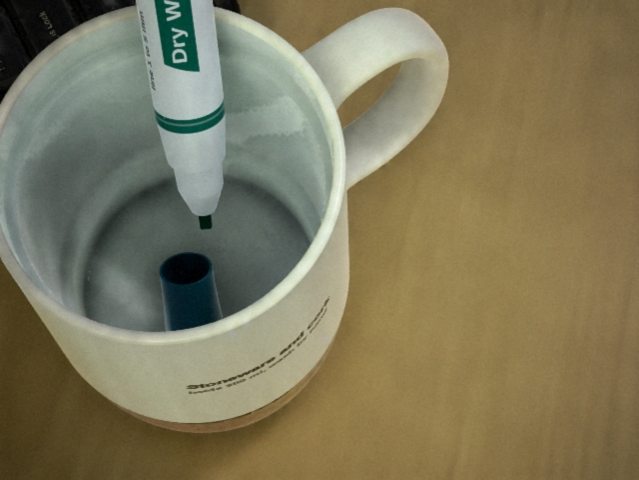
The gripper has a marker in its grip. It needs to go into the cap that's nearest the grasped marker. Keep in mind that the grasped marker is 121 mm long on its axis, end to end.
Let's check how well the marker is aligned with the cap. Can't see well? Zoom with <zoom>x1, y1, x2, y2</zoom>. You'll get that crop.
<zoom>120, 110, 310, 300</zoom>
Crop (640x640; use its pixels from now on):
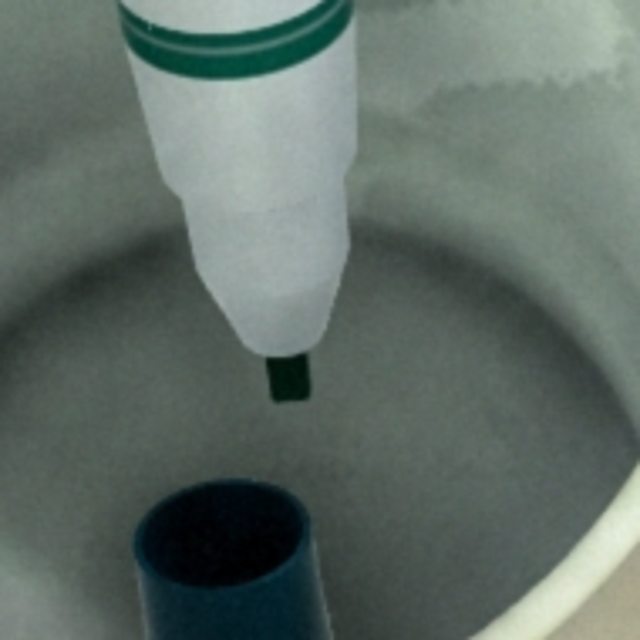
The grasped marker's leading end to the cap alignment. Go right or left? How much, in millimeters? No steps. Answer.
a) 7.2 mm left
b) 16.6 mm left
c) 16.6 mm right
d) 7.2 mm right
a
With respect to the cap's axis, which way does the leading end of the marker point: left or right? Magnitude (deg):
0°
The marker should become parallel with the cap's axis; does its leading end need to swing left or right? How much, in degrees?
0°
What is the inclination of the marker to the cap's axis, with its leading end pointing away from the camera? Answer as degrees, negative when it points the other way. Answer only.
0
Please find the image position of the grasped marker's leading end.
(293, 401)
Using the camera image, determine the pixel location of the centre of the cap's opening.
(222, 535)
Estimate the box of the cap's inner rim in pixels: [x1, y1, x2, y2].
[142, 484, 303, 587]
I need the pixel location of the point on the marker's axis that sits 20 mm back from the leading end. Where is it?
(264, 197)
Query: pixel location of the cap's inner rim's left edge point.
(141, 547)
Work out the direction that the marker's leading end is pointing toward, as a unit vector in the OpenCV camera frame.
[0.07, 0.78, 0.62]
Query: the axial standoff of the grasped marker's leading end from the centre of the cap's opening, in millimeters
12.3
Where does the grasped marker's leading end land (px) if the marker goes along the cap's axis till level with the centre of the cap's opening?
(311, 521)
